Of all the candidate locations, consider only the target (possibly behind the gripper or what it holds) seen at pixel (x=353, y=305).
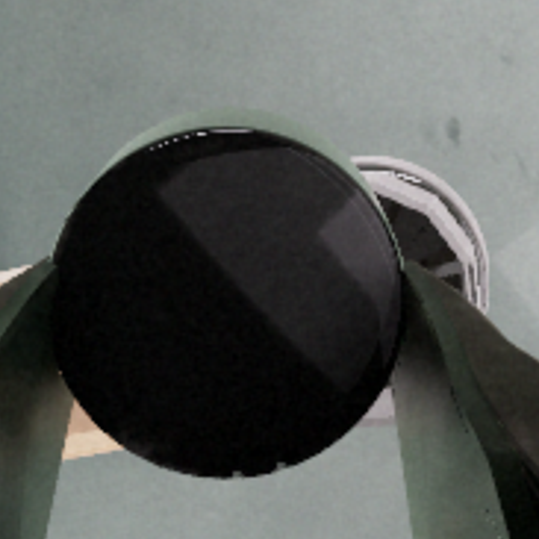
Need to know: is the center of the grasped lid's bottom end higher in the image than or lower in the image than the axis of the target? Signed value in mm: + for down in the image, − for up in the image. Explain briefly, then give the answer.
Leading end at [231, 267], target at [353, 305]
Gap along the axis ≈ 20.6 mm
Pushed straight on, it lands at [261, 243]
Its miss has a component of 58.5 px up in the image
Scale that way ≈ 6.3 px/mm
Offset = 58.5 / 6.3 = 9.3 mm
Answer: -9.3
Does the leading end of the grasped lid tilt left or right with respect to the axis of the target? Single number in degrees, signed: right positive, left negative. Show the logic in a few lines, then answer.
Leading end at [231, 267]
10 mm back along its center line: [228, 288]
If it were straight, that would be at [213, 281]
The difference has a component of 14.3 px right
At about 7.39 px/mm, that's 14.3 / 7.39 = 1.9 mm
Its back end leans asin(1.9 / 10) = 11° that way, so its leading end points left
Answer: -11
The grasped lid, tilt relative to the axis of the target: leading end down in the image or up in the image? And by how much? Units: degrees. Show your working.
Leading end at [231, 267]
10 mm back along its center line: [228, 288]
If it were straight, that would be at [213, 281]
The difference has a component of 6.9 px down in the image
At about 7.59 px/mm, that's 6.9 / 7.59 = 0.9 mm
Its back end leans asin(0.9 / 10) = 5° that way, so its leading end points up in the image
Answer: Up, 5°
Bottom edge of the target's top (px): [353, 430]
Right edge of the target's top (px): [481, 310]
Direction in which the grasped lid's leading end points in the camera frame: [-0.01, -0.10, 1.00]
